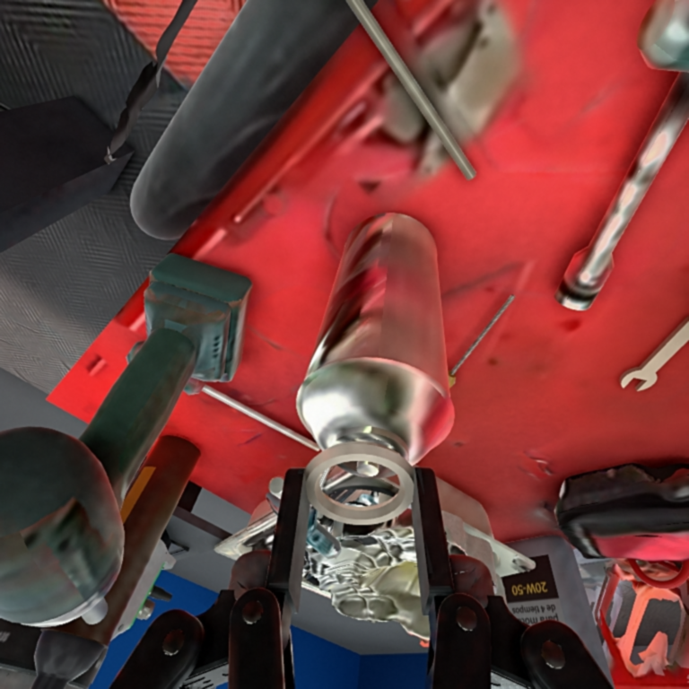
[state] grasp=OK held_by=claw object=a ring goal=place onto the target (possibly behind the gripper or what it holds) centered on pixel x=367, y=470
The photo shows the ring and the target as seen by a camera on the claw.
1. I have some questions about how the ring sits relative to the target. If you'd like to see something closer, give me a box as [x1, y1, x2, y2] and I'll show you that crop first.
[290, 380, 460, 550]
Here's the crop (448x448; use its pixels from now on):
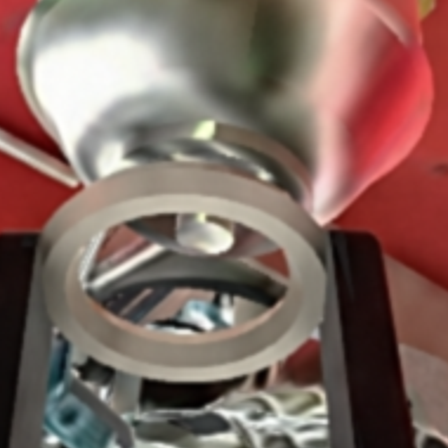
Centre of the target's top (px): [204, 237]
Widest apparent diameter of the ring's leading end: 289 px
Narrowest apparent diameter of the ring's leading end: 194 px
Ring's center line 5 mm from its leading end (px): [183, 291]
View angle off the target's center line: 59°
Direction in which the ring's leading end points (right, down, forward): [0.05, -0.52, 0.85]
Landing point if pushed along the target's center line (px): [186, 237]
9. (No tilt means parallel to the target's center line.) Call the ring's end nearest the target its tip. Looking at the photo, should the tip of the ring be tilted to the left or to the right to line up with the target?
To the right.
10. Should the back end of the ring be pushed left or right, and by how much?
Left, 5°
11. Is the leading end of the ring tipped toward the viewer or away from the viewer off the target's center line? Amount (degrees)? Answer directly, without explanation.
Away, 9°
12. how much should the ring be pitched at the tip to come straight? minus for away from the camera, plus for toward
+9°
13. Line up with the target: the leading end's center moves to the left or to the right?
Right
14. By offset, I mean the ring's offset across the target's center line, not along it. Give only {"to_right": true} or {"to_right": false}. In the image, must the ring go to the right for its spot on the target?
{"to_right": true}
